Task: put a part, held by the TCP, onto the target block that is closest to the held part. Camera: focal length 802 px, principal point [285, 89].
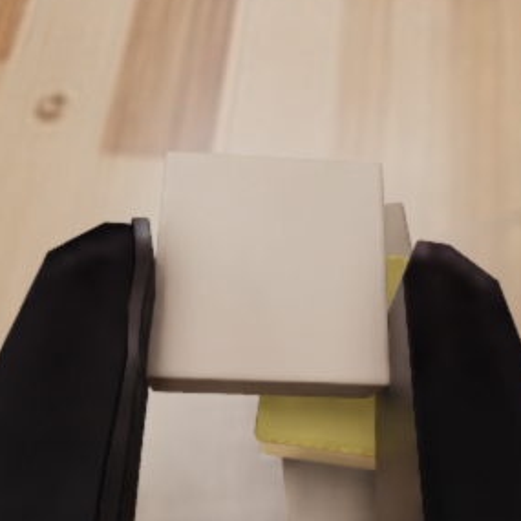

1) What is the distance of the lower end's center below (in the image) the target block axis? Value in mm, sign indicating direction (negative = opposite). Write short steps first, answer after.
Lower end at [264, 287], target block at [371, 348]
Gap along the axis ≈ 1.8 mm
Pushed straight on, it lands at [264, 290]
Its miss has a component of 57.7 px up in the image
Scale that way ≈ 7.17 px/mm
Offset = 57.7 / 7.17 = 8.0 mm
=> -8.0

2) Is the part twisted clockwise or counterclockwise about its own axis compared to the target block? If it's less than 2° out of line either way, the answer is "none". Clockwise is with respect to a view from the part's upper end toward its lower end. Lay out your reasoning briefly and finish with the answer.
Across its lower end, its midline runs from [159, 283] to [367, 291]
Matched to the target block, that would run from [161, 271] to [366, 303]
So it's rolled about 6° counterclockwise
=> counterclockwise

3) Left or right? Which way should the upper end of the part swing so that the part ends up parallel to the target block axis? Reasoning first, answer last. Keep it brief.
Lower end at [264, 287]
10 mm back along its center line: [270, 269]
If it were straight, that would be at [262, 268]
The difference has a component of 8.1 px right
At about 7.61 px/mm, that's 8.1 / 7.61 = 1.1 mm
Its upper end leans asin(1.1 / 10) = 6° that way, so its lower end points left
=> left

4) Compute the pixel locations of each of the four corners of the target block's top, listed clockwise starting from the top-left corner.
[279, 239], [479, 264], [475, 472], [252, 440]

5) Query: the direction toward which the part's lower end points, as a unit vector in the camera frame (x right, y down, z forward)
[-0.10, 0.46, 0.88]

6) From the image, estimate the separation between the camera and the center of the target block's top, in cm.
11.8 cm

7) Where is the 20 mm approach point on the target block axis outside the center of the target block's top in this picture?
[386, 316]

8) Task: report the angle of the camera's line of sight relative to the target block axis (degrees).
11°
